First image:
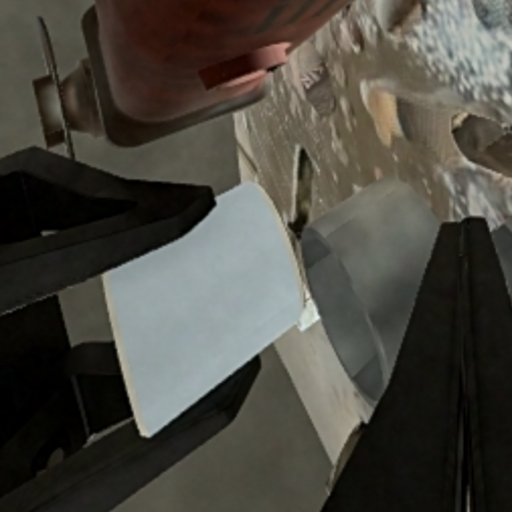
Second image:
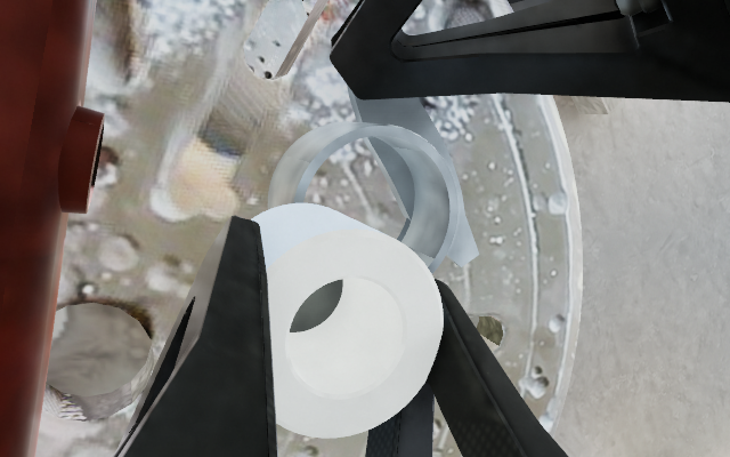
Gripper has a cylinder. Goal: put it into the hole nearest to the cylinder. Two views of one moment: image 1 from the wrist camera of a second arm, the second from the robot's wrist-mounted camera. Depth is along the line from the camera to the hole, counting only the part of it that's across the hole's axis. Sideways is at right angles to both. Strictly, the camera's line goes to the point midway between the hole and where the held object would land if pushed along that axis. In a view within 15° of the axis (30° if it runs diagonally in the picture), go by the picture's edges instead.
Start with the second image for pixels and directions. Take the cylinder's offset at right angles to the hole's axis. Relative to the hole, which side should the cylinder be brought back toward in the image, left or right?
Right
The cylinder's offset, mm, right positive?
-19.9 mm
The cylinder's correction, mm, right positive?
19.9 mm
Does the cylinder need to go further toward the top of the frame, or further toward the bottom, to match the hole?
Further toward the top
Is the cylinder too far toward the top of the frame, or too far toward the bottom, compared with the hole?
Too far toward the bottom
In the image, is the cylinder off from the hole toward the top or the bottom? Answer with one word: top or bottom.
bottom
